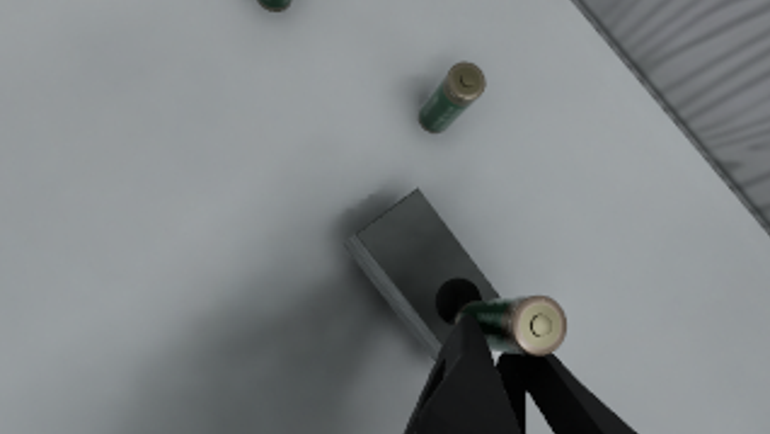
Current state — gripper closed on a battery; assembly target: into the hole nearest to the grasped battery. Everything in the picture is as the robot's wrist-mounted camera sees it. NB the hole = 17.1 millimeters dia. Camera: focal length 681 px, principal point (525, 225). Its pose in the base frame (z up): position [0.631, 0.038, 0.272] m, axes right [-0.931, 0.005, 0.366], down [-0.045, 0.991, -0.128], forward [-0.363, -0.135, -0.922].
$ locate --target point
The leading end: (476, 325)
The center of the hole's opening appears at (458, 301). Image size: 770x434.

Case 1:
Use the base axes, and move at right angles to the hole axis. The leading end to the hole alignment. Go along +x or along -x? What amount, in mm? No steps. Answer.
5.7 mm -x
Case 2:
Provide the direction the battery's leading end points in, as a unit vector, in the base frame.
[0.00, 0.00, -1.00]
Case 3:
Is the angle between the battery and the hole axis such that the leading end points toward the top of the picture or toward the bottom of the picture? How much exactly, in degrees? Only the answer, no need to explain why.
0 degrees
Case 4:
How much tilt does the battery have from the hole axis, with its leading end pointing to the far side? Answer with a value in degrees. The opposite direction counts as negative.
0
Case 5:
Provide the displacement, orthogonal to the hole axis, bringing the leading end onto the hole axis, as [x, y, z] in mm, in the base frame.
[-5.7, -7.9, 0.0]
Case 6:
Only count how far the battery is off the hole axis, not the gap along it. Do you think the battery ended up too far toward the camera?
Yes
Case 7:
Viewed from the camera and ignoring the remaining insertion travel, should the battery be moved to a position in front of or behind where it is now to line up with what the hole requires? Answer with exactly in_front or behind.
behind
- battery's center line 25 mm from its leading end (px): (505, 325)
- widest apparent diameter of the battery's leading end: 48 px
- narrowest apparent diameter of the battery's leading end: 45 px
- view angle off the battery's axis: 18 degrees
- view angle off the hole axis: 16 degrees
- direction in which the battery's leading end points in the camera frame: [-0.37, 0.13, 0.92]
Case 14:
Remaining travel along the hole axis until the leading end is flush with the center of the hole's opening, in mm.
Can't tell exactly from this far: about 19 to 45 mm. A closer look would settle it.
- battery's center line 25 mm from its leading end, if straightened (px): (505, 325)
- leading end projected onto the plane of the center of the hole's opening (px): (443, 324)
